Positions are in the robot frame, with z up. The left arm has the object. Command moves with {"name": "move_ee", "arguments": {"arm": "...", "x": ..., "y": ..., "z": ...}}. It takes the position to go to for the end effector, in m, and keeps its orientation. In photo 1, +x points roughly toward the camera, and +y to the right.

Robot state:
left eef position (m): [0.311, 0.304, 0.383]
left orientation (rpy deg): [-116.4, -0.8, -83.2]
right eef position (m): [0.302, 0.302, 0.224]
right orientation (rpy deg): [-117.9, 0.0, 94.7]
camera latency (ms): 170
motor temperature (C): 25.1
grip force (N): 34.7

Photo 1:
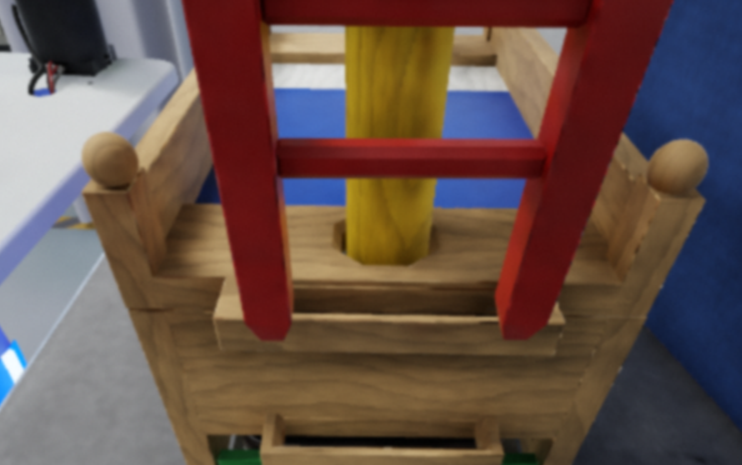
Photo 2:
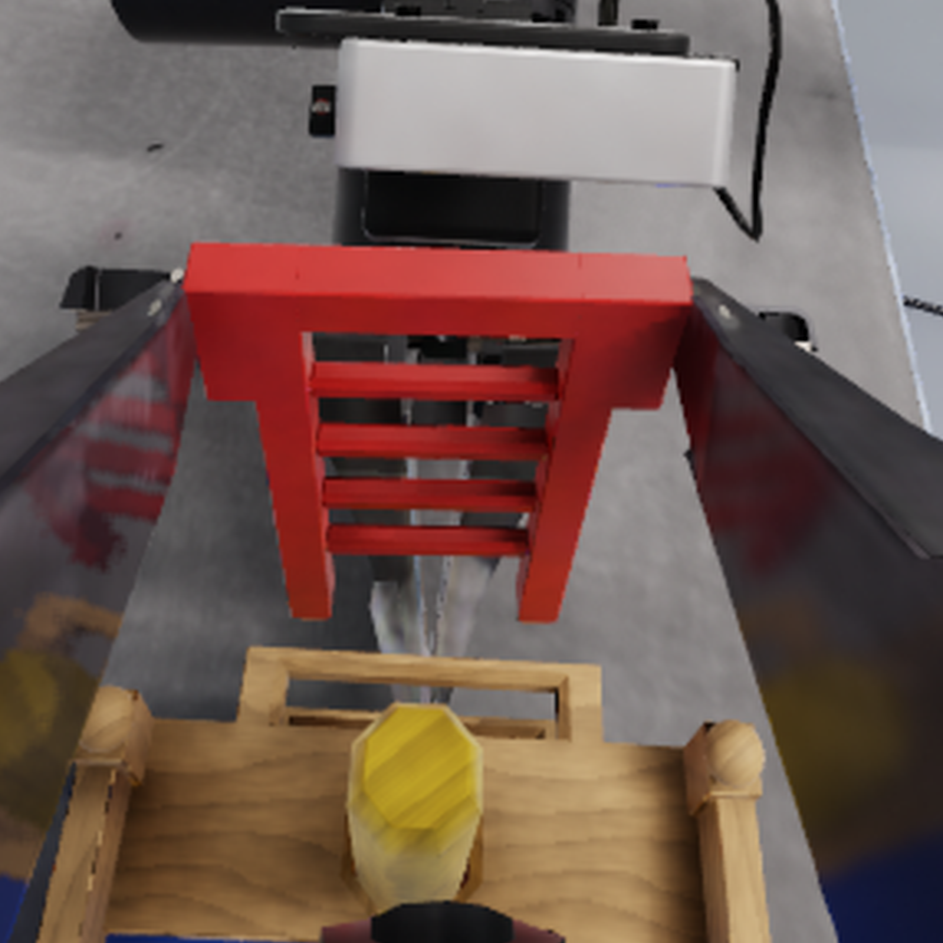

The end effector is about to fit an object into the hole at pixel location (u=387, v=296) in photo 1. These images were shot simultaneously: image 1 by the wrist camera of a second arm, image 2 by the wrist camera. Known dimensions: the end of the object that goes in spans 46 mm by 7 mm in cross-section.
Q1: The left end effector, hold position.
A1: {"name": "move_ee", "arguments": {"arm": "left", "x": 0.311, "y": 0.304, "z": 0.383}}
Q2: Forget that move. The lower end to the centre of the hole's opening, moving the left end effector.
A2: {"name": "move_ee", "arguments": {"arm": "left", "x": 0.297, "y": 0.302, "z": 0.380}}
